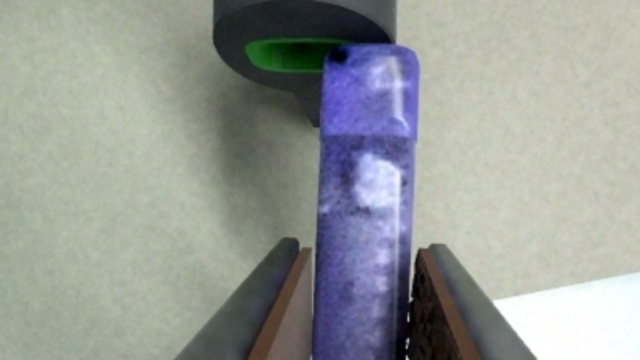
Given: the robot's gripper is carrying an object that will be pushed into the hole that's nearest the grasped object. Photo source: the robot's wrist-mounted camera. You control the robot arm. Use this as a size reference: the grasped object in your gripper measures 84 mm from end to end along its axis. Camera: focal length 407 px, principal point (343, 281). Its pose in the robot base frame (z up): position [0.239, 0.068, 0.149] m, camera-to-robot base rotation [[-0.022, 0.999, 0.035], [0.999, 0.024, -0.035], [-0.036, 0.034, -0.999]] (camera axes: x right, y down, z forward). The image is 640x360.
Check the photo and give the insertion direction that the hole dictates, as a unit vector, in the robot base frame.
[-1.00, 0.00, 0.00]
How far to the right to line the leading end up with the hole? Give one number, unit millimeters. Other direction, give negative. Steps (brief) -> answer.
Leading end at (371, 54), hole at (306, 56)
Gap along the axis ≈ 1.0 mm
Pushed straight in, it lands at (371, 49)
Its miss has a component of 65.5 px to the right
Scale that way ≈ 4.51 px/mm
Offset = 65.5 / 4.51 = 14.5 mm
Final answer: -14.5
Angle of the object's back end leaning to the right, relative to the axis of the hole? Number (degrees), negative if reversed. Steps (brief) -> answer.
Leading end at (371, 54)
50 mm back along its center line: (361, 284)
If it were straight, that would be at (366, 284)
The difference has a component of 4.6 px to the left
At about 4.51 px/mm, that's 4.6 / 4.51 = 1.0 mm
Its back end leans asin(1.0 / 50) = 1° that way, so its leading end points to the right
Final answer: -1
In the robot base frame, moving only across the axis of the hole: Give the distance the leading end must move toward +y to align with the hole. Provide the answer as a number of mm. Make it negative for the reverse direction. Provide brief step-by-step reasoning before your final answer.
Move to the right ≈ -14.5 mm, along [0.00, 1.00, -0.06]
Move away from the viewer ≈ 4.0 mm, along [0.00, -0.06, -1.00]
y: -14.5 × 1.0 + 4.0 × -0.06 = -14.7 mm
Final answer: -14.7
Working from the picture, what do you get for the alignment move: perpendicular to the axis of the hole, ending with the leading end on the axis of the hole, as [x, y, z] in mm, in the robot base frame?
[0.0, -14.7, -3.1]
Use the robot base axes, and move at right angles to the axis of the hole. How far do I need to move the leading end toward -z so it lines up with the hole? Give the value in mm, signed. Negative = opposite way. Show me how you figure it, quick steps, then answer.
Move to the right ≈ -14.5 mm, along [0.00, 1.00, -0.06]
Move away from the viewer ≈ 4.0 mm, along [0.00, -0.06, -1.00]
z: -14.5 × -0.06 + 4.0 × -1.0 = -3.1 mm
Final answer: 3.1
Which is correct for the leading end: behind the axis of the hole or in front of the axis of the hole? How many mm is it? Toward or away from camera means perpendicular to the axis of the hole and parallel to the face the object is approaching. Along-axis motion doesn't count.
4.0 mm in front
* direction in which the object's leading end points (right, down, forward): [0.04, -1.00, -0.03]
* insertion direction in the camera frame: [0.02, -1.00, -0.03]
